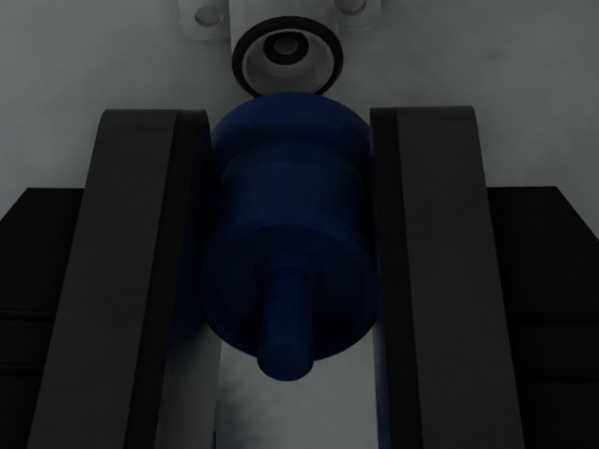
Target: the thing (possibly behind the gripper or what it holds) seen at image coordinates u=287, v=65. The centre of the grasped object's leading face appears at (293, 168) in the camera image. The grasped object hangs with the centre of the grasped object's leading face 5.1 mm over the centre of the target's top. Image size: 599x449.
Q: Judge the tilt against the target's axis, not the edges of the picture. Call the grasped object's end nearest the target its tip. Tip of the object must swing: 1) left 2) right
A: 1
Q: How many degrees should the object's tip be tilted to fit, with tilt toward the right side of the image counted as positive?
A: -4°
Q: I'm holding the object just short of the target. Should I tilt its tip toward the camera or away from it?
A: Toward the camera.
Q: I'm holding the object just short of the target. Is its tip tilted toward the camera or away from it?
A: Away from the camera.
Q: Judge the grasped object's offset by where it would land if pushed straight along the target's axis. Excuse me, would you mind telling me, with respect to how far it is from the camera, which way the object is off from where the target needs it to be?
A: Too far from the camera
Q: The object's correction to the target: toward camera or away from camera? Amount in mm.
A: Toward camera, 5.7 mm.
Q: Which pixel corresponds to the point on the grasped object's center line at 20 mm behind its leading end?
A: (285, 345)
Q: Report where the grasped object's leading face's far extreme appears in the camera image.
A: (299, 244)
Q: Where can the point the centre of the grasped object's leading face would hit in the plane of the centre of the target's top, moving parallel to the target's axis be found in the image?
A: (288, 123)
